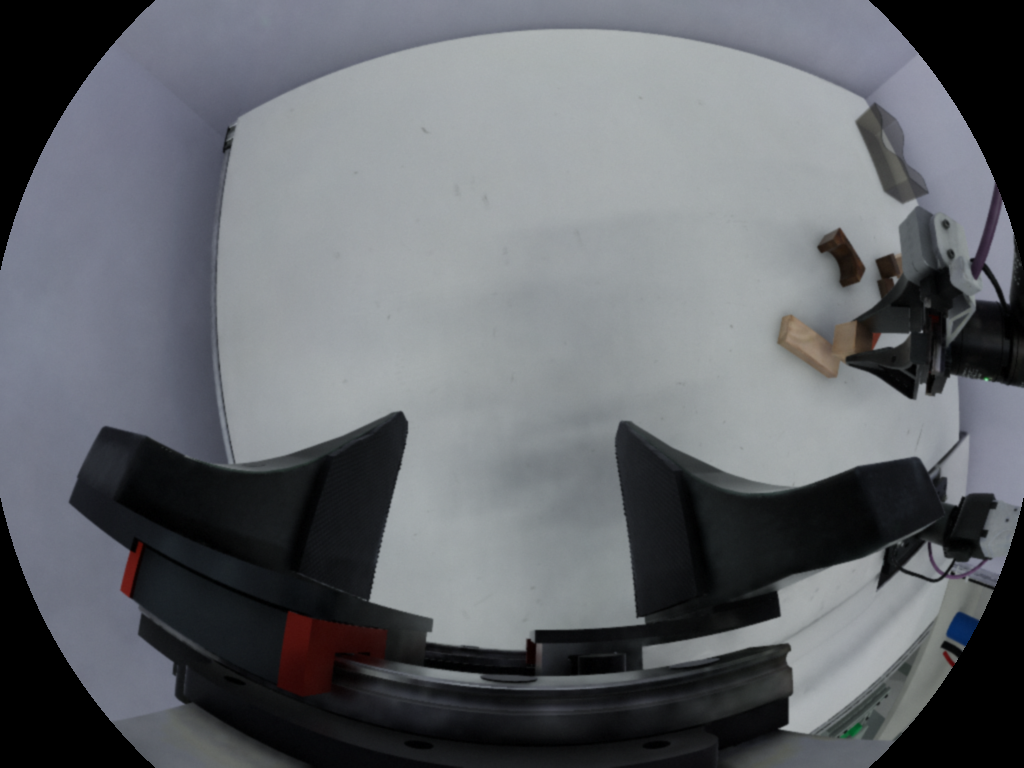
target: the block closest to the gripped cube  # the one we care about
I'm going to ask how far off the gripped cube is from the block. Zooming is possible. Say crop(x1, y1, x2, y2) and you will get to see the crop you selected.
crop(730, 250, 870, 390)
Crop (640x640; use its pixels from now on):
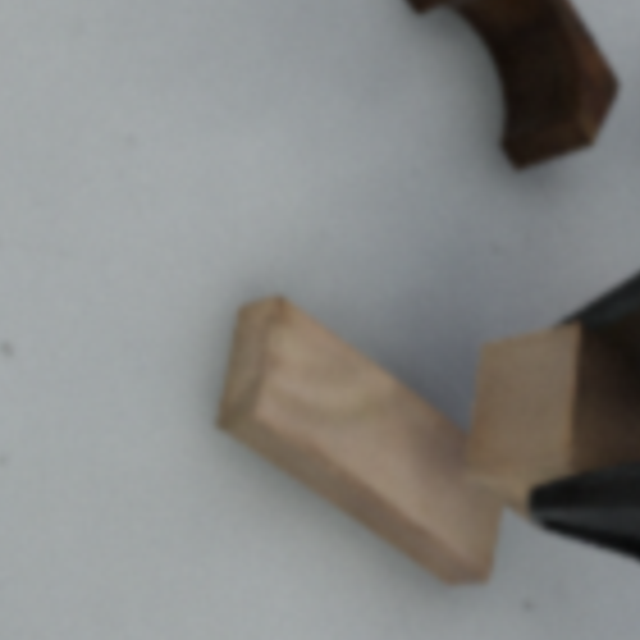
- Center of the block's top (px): x=394, y=443
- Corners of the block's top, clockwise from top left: x=279, y=291, x=511, y=466, x=490, y=585, x=255, y=418
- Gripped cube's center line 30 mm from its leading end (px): x=612, y=421
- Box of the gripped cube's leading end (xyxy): [461, 342, 555, 531]
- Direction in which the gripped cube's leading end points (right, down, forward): [0.01, 0.03, 1.00]
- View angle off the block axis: 49°
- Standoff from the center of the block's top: 33.0 mm
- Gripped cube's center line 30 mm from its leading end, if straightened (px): x=613, y=421
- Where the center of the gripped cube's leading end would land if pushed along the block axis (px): x=407, y=453
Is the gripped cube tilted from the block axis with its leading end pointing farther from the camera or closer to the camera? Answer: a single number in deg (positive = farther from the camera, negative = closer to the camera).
1
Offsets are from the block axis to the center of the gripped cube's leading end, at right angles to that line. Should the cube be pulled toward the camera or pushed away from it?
pulled
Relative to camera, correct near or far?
Near
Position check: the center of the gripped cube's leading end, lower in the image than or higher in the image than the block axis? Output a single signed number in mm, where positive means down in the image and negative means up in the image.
2.7
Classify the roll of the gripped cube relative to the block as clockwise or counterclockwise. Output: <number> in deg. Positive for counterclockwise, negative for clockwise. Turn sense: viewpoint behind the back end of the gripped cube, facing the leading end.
2
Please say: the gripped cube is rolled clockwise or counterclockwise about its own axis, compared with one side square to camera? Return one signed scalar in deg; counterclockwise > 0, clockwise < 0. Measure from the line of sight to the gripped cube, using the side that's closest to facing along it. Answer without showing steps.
-28
